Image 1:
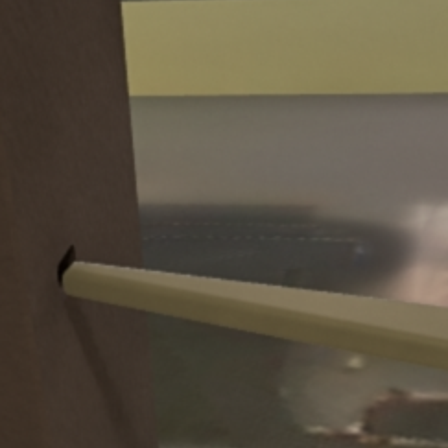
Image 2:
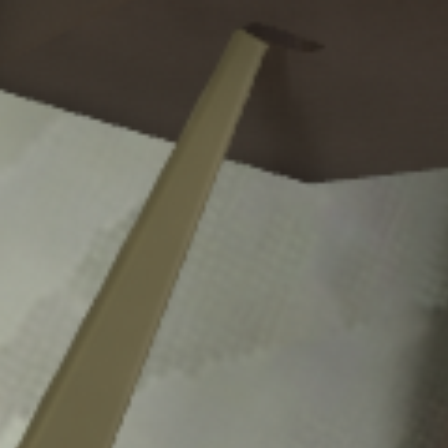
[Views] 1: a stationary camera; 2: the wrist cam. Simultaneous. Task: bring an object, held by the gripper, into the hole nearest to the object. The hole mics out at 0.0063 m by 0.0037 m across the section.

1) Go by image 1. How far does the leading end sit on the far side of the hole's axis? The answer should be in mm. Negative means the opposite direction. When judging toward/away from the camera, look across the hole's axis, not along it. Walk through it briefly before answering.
Image 1: leading end at [68, 277], hole at [67, 272]
Image 2: leading end at [251, 37], hole at [281, 38]
Let g be the gap along the axis, d the offset away from image 1's camera, and s the offset downward in image 1
s ≈ 0.5 mm
In image 1 it looks 0.1 mm out along the axis: 0.96 g + 0.28 d = 0.1
In image 2 it looks -2.2 mm across the axis (right is positive): 0.67 d - 0.74 s = -2.2
Solving: g = 0.9 mm, d = -2.7 mm
So: -2.7
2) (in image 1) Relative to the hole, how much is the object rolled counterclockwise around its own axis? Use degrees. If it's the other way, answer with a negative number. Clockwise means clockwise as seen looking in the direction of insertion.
5
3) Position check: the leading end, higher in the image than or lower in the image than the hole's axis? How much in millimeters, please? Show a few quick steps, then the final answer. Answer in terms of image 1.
Leading end at [68, 277], hole at [67, 272]
Gap along the axis ≈ 0.9 mm
Pushed straight in, it lands at [59, 277]
Its miss has a component of 5.0 px down in the image
Scale that way ≈ 11.01 px/mm
Offset = 5.0 / 11.01 = 0.5 mm
So: Lower, 0.5 mm
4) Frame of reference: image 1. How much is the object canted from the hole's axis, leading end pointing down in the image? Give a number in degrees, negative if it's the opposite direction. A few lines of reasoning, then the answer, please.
Leading end at [68, 277]
20 mm back along its center line: [280, 311]
If it were straight, that would be at [288, 280]
The difference has a component of 30.9 px down in the image
At about 11.78 px/mm, that's 30.9 / 11.78 = 2.6 mm
Its tail end leans asin(2.6 / 20) = 7° that way, so its leading end points up in the image
So: -7
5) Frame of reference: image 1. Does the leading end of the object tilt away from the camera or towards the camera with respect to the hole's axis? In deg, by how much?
Away, 8°
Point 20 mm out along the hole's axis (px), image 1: [280, 274]
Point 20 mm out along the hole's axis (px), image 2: [223, 295]
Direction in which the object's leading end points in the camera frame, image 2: [0.41, -0.90, 0.11]
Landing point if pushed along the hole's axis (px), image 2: [253, 25]
